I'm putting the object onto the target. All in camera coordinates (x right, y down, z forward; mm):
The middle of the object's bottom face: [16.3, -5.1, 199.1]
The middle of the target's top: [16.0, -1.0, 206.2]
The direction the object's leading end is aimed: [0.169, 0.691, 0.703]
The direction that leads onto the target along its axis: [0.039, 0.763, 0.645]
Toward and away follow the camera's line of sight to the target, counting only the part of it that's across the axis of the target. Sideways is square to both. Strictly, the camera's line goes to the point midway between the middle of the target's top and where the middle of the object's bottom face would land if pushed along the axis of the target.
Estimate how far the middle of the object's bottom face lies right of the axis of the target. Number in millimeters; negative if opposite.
0.8
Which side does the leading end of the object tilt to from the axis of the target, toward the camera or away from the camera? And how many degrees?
Away, 6 degrees
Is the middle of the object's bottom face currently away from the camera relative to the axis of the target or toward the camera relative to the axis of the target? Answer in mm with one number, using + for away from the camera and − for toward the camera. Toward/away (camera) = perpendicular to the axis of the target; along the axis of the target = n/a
-2.7
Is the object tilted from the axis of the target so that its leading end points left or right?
Right
